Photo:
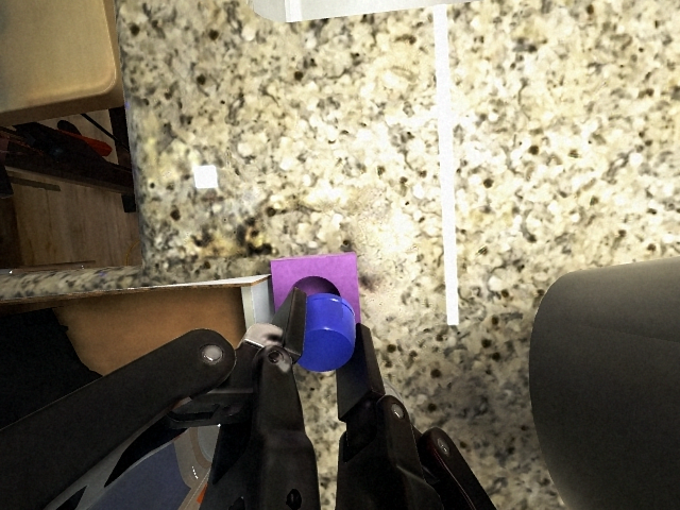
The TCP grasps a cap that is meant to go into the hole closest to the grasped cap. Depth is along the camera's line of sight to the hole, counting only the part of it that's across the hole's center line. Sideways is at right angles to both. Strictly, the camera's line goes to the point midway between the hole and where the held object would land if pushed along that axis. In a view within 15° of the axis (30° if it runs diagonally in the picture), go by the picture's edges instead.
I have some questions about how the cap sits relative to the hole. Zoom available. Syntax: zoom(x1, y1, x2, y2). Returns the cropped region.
zoom(250, 250, 410, 410)
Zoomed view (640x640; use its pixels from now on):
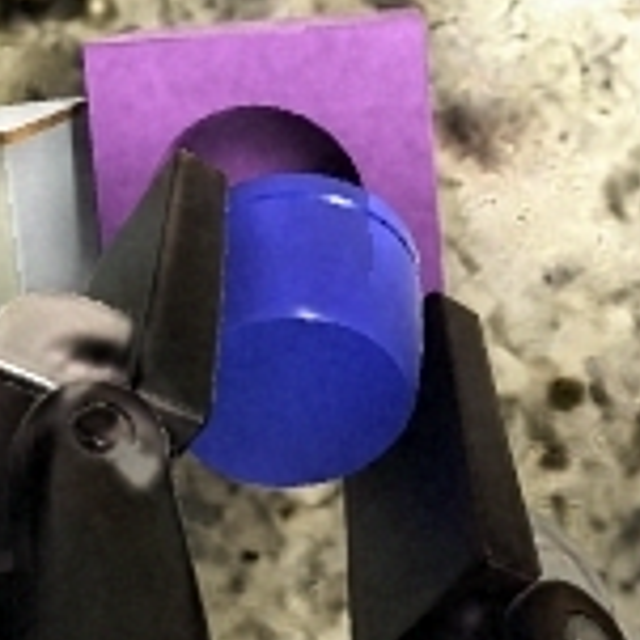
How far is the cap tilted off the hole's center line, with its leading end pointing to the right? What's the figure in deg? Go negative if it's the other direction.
-13
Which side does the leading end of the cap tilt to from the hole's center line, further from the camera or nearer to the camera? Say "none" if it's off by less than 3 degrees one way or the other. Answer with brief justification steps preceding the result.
Leading end at [293, 271]
20 mm back along its center line: [291, 395]
If it were straight, that would be at [273, 333]
The difference has a component of 56.1 px further from the camera
At about 9.11 px/mm, that's 56.1 / 9.11 = 6.2 mm
Its tail end leans asin(6.2 / 20) = 18° that way, so its leading end points nearer to the camera
So: Nearer
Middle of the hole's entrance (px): [255, 213]
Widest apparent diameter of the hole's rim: 222 px
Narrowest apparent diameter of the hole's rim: 214 px
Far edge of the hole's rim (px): [213, 313]
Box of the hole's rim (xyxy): [145, 105, 367, 321]
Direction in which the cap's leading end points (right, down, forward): [-0.06, -0.43, 0.90]
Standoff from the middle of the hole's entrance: 19.6 mm
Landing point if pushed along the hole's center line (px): [307, 227]
